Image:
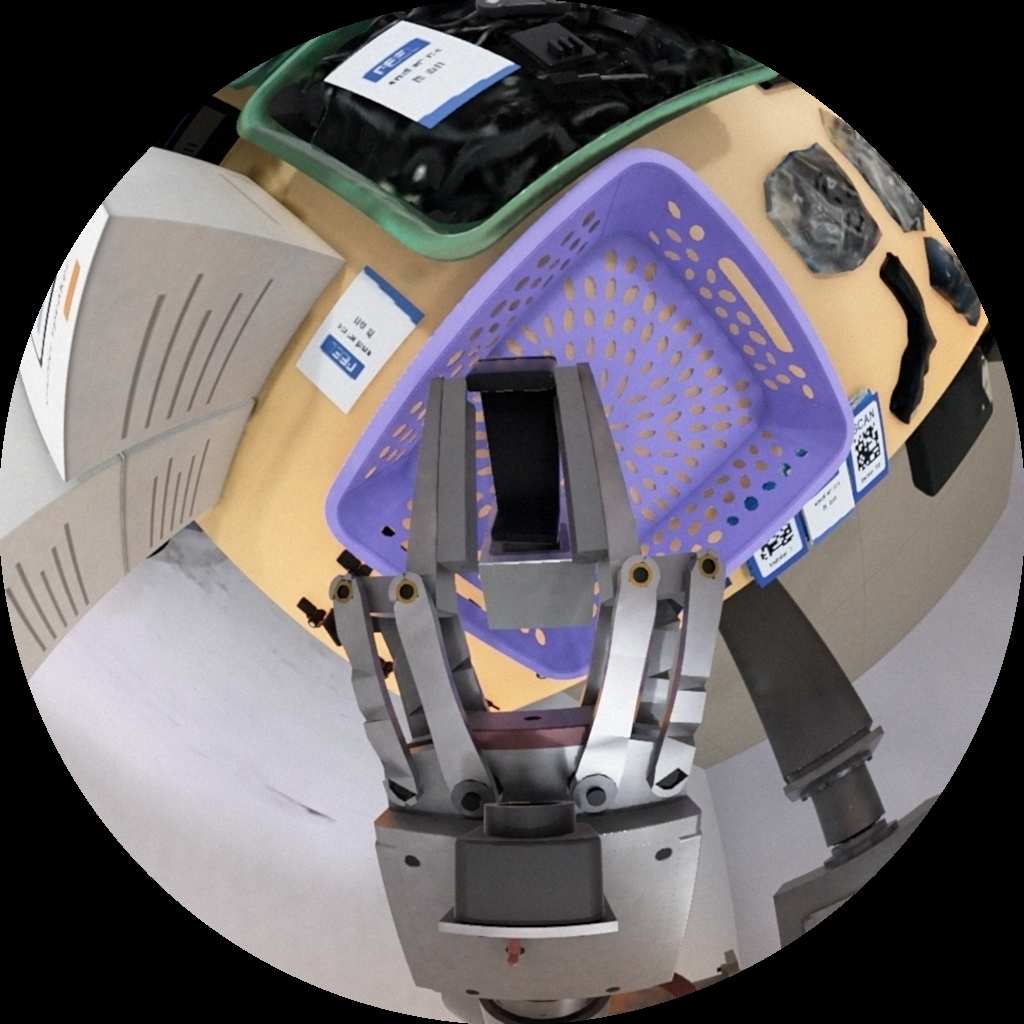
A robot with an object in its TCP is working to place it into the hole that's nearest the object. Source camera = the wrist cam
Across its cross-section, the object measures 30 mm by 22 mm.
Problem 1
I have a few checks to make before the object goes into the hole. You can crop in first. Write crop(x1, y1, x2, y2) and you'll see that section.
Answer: crop(390, 290, 710, 610)
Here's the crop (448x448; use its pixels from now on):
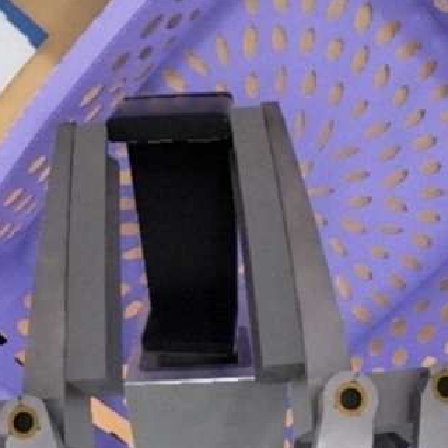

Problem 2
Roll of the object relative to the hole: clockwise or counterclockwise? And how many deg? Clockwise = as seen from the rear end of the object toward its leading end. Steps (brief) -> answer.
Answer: Across its leading end, its midline runs from [147, 332] to [237, 335]
Matched to the hole, that would run from [147, 335] to [237, 331]
So it's rolled about 7° clockwise
So: clockwise, 7°

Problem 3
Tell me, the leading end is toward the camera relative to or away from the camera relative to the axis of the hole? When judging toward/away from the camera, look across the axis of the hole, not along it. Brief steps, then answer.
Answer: Leading end at [192, 333], hole at [195, 347]
Gap along the axis ≈ 8.3 mm
Pushed straight in, it lands at [193, 355]
Its miss has a component of 7.3 px toward the camera
Scale that way ≈ 1.55 px/mm
Offset = 7.3 / 1.55 = 4.7 mm
So: toward

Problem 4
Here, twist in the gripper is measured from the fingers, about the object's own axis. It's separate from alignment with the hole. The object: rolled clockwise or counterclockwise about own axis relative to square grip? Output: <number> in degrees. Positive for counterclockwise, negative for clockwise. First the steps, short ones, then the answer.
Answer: Across its leading end, its midline runs from [147, 332] to [237, 335]
Square in the fingers, that would run from [147, 336] to [237, 330]
So it's rolled about 9° clockwise
So: -9

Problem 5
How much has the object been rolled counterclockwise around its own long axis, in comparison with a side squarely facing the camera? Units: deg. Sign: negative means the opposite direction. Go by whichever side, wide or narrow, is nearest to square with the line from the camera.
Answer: -10

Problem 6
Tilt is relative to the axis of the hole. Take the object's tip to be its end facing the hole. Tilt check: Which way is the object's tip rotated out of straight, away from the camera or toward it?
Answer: The tip is rotated 12° away from the camera.

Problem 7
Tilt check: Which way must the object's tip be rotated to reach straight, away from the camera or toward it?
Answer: The tip must be rotated 12° toward the camera.
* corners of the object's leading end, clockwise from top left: [153, 311], [239, 313], [235, 359], [141, 355]
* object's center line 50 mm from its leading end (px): [179, 195]
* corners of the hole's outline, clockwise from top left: [154, 333], [237, 329], [242, 363], [148, 367]
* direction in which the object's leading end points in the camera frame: [0.09, 0.77, 0.63]
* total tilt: 12°
